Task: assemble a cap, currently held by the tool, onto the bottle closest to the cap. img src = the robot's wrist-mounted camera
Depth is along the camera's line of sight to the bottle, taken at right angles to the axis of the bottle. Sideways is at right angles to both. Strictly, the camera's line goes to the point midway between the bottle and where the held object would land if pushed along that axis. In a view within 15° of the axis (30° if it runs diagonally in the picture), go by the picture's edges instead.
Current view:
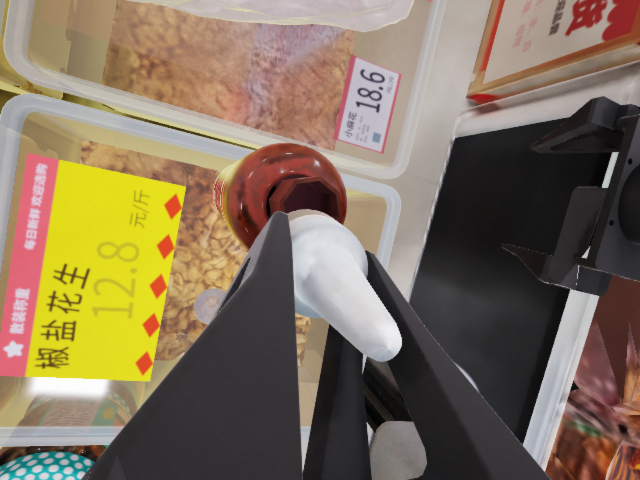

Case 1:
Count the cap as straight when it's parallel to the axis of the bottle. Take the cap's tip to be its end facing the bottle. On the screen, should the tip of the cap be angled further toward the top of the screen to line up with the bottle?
No
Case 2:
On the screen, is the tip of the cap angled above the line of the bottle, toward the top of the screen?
Yes
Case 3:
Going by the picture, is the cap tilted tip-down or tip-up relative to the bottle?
tip-up
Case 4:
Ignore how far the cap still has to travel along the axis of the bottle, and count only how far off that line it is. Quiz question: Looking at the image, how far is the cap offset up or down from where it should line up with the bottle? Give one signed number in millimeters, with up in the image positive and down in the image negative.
-13.5 mm
